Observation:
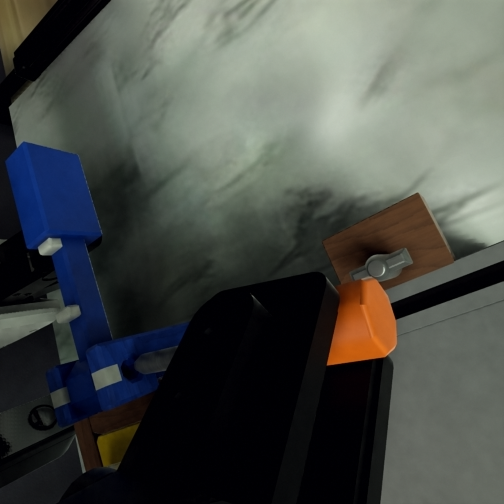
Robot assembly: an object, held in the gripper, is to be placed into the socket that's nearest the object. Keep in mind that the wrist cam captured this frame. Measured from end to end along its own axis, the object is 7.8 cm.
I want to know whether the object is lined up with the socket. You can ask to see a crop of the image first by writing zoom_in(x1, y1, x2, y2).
zoom_in(80, 310, 180, 410)
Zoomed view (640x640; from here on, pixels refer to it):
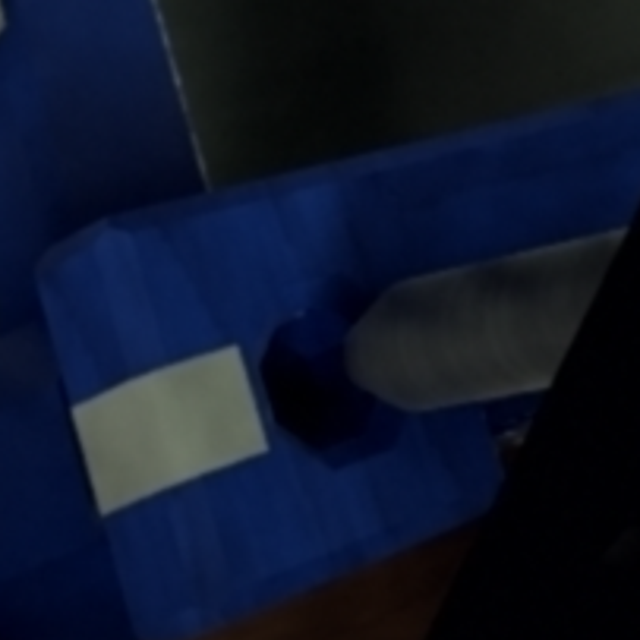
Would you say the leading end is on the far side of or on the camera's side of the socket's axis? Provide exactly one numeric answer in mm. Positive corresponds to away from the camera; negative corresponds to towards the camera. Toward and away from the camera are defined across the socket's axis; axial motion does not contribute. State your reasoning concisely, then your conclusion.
Leading end at (364, 355), socket at (335, 369)
Gap along the axis ≈ 1.9 mm
Pushed straight in, it lands at (338, 366)
Its miss has a component of 4.4 px away from the camera
Scale that way ≈ 17.11 px/mm
Offset = 4.4 / 17.11 = 0.3 mm
Final answer: 0.3
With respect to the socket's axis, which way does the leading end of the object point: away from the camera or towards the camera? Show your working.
If it were straight, the object would be seen about 41° from end-on
It's seen about 36° from end-on
Its rear end leans 41 - 36 = 5° towards the camera, so its leading end points away from the camera
Final answer: Away
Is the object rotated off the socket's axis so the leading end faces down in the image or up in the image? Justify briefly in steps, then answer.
Leading end at (364, 355)
10 mm back along its center line: (498, 327)
If it were straight, that would be at (503, 294)
The difference has a component of 27.9 px down in the image
At about 22.1 px/mm, that's 27.9 / 22.1 = 1.3 mm
Its rear end leans asin(1.3 / 10) = 7° that way, so its leading end points up in the image
Final answer: Up
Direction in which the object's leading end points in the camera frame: [-0.78, 0.29, 0.56]
